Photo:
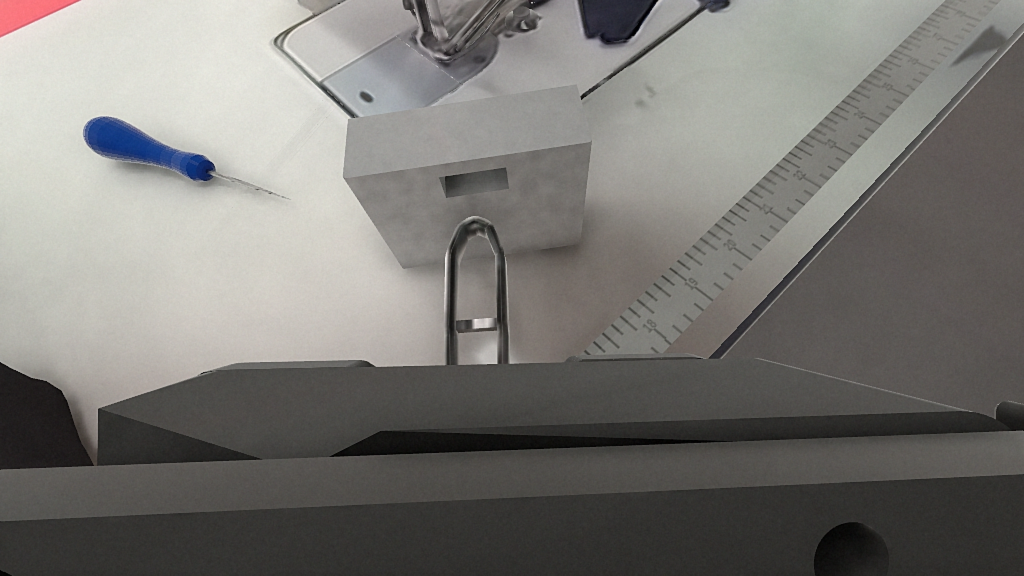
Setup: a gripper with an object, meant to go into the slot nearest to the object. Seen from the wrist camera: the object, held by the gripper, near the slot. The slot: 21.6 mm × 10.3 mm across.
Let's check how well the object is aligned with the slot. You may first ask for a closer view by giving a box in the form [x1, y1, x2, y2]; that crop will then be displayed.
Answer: [300, 60, 620, 380]
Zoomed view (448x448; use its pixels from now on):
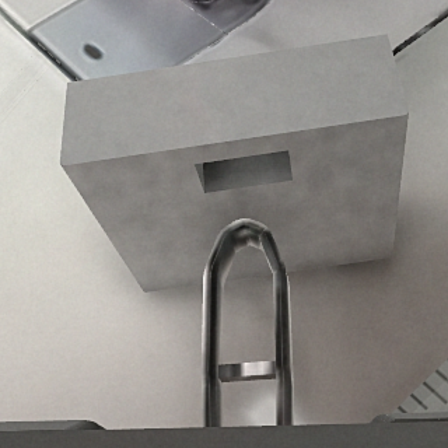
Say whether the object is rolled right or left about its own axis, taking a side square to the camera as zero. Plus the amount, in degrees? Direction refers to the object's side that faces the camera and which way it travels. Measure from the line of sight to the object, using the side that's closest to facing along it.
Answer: left, 10°
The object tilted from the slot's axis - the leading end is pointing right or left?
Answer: right
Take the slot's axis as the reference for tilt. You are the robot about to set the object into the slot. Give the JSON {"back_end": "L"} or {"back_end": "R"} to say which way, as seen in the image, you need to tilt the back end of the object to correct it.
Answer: {"back_end": "R"}
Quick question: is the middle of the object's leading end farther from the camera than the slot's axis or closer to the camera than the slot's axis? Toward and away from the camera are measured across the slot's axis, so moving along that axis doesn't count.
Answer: farther
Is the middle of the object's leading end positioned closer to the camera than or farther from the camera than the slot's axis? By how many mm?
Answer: farther, 12 mm
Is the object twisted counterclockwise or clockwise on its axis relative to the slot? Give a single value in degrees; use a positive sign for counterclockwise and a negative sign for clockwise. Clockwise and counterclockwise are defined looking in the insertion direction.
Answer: 0
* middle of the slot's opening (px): (245, 172)
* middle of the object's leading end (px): (247, 226)
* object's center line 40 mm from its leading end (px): (245, 383)
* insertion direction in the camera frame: [-0.11, -0.88, 0.45]
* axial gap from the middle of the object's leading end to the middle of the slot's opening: 7 mm
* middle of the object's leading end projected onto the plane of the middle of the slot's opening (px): (245, 205)
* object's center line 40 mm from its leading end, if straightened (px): (261, 377)
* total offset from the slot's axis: 12 mm
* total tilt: 7°
